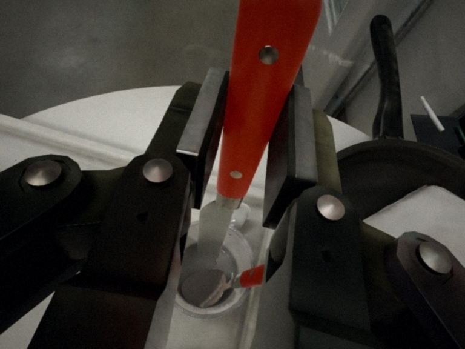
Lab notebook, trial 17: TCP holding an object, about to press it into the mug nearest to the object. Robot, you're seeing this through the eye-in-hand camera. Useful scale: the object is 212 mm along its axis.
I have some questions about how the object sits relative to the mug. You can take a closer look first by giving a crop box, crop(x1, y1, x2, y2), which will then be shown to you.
crop(130, 180, 290, 340)
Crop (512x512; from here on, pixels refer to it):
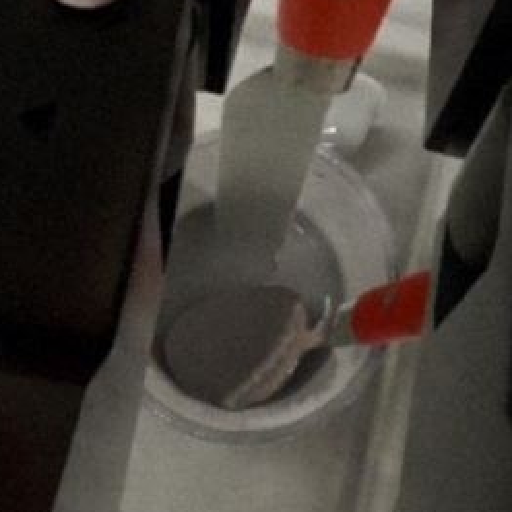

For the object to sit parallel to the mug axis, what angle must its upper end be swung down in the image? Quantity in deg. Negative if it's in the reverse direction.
10

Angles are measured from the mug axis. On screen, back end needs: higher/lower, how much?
Lower, 10°

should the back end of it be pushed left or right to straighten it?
left

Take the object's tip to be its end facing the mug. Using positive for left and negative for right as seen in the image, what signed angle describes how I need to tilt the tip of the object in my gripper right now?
-2°
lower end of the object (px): (253, 268)
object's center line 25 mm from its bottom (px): (260, 238)

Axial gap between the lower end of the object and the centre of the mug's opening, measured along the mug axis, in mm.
Unclear from nearly end-on: probably 0 to 24 mm. A side view would help.
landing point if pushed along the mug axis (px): (251, 273)
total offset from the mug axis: 1 mm
